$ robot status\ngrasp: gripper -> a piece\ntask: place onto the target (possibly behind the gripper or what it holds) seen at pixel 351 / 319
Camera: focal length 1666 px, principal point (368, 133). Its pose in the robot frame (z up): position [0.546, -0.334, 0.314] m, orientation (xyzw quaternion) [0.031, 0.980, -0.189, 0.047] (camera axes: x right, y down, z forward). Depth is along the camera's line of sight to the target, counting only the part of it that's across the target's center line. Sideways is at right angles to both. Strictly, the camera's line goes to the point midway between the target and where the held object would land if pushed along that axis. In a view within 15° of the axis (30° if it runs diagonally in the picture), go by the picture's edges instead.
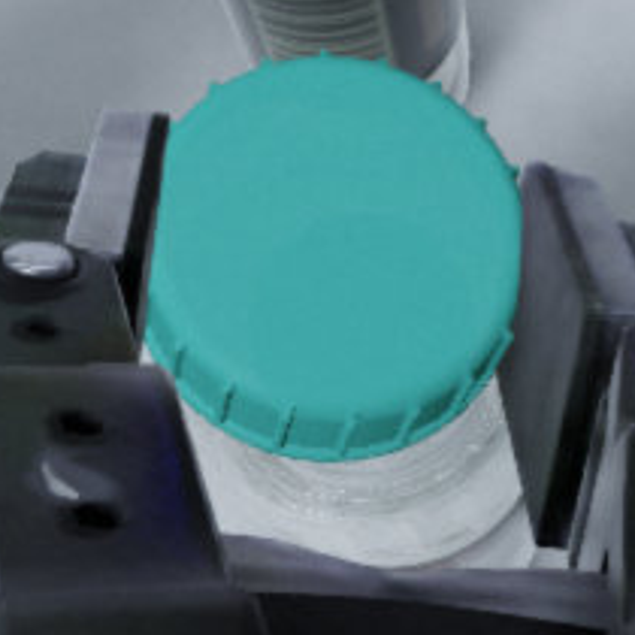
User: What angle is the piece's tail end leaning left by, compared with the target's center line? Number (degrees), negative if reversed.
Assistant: -14
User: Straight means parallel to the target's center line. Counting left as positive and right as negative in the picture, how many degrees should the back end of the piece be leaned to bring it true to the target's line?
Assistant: 14°
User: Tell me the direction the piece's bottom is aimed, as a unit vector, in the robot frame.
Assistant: [0.24, 0.07, -0.97]
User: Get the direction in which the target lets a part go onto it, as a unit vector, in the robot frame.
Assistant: [0.00, 0.00, -1.00]
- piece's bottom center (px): (325, 267)
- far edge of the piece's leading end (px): (254, 99)
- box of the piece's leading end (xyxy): [128, 90, 516, 462]
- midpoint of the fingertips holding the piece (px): (330, 236)
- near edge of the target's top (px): (434, 513)
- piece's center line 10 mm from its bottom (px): (336, 229)
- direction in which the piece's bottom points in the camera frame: [-0.14, 0.44, 0.89]
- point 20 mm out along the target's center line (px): (329, 267)
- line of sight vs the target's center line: 17°
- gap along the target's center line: 19.3 mm
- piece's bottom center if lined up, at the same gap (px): (330, 269)
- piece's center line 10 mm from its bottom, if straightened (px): (312, 237)
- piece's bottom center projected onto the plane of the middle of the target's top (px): (347, 317)
